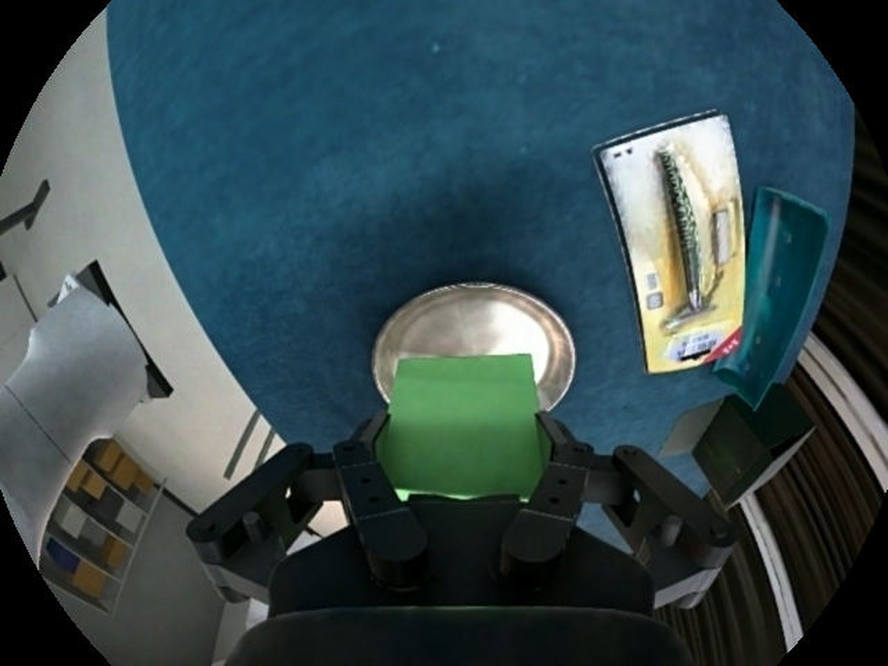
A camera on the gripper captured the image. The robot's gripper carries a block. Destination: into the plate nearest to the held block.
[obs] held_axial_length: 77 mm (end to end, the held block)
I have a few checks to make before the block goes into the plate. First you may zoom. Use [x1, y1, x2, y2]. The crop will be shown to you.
[270, 190, 660, 580]
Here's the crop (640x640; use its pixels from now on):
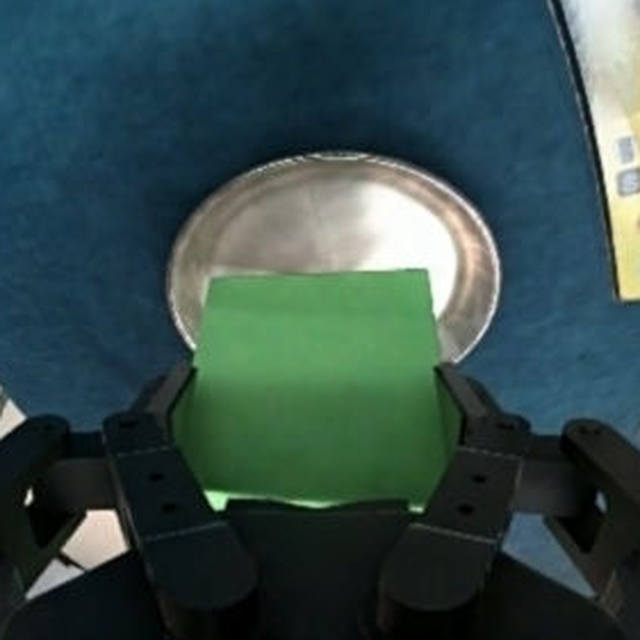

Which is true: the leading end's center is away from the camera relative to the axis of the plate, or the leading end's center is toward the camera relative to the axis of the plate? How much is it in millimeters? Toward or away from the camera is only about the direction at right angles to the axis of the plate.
toward, 13 mm

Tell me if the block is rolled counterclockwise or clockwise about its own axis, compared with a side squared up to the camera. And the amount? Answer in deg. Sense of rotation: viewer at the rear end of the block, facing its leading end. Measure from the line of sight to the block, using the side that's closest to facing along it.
clockwise, 1°

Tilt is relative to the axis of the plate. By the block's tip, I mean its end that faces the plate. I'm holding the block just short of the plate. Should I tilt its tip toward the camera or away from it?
Away from the camera.

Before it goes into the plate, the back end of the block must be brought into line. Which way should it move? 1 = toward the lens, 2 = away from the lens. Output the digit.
1
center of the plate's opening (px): (334, 305)
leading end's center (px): (319, 332)
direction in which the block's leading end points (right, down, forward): [0.01, -0.63, 0.77]
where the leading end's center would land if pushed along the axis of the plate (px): (317, 283)
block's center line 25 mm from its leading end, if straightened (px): (320, 388)
